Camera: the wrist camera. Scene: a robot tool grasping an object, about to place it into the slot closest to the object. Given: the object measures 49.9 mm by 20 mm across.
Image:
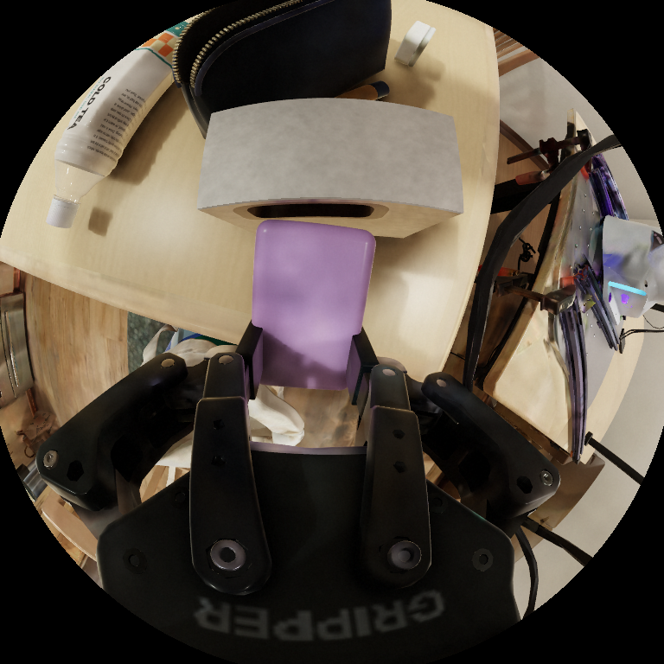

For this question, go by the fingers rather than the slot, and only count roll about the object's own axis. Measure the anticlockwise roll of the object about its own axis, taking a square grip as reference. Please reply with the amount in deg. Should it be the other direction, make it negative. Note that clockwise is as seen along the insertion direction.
0

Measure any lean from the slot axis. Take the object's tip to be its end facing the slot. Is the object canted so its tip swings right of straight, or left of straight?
Right

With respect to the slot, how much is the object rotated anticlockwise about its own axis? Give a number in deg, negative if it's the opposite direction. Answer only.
-6

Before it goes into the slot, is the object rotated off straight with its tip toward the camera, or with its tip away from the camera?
It's rotated with its tip toward the camera.

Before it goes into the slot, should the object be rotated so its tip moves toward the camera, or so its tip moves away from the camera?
It should be rotated so its tip moves away from the camera.
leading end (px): [317, 223]
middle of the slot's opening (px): [310, 210]
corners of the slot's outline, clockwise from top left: [242, 207], [377, 205], [368, 218], [258, 218]
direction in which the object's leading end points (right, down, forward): [0.13, -0.92, -0.38]
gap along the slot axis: 6 mm
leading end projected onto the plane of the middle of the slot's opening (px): [318, 210]
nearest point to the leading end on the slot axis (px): [310, 223]
